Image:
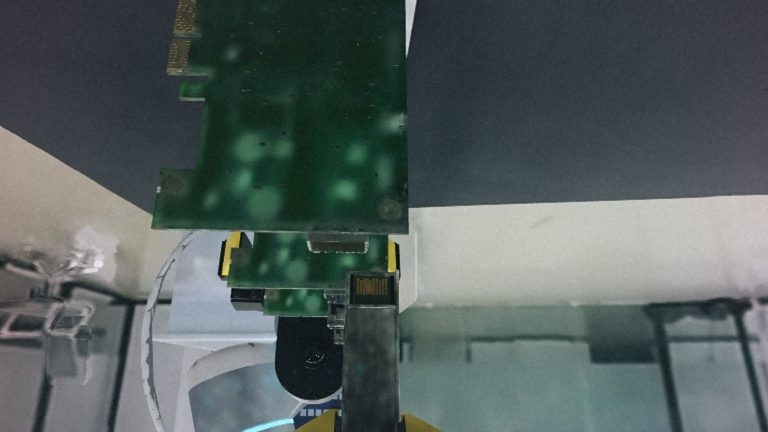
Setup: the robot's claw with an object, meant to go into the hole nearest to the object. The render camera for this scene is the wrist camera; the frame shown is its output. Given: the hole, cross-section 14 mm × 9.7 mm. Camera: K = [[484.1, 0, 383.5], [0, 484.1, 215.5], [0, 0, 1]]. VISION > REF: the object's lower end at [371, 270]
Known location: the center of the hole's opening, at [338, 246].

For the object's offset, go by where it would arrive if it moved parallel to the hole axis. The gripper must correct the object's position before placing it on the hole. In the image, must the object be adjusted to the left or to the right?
To the left
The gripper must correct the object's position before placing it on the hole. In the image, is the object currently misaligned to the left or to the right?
To the right
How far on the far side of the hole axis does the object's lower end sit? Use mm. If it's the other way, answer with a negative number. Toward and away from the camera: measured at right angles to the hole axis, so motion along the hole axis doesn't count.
3.8
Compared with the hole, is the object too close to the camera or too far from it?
Too far
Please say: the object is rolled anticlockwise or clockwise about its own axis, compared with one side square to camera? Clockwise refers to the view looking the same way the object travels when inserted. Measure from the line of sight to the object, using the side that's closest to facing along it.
clockwise
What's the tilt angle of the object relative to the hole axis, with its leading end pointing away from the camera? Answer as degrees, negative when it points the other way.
0
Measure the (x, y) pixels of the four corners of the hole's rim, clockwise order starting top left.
[309, 241], [365, 242], [364, 252], [312, 251]
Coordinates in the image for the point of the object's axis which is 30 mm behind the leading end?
[370, 390]
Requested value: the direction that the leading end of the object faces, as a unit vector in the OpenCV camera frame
[0.00, -0.94, 0.34]
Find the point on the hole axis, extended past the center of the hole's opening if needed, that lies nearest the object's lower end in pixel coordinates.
[337, 266]
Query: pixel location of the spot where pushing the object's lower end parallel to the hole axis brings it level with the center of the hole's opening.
[372, 251]
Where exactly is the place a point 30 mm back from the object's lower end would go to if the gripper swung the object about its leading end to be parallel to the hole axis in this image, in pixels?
[370, 390]
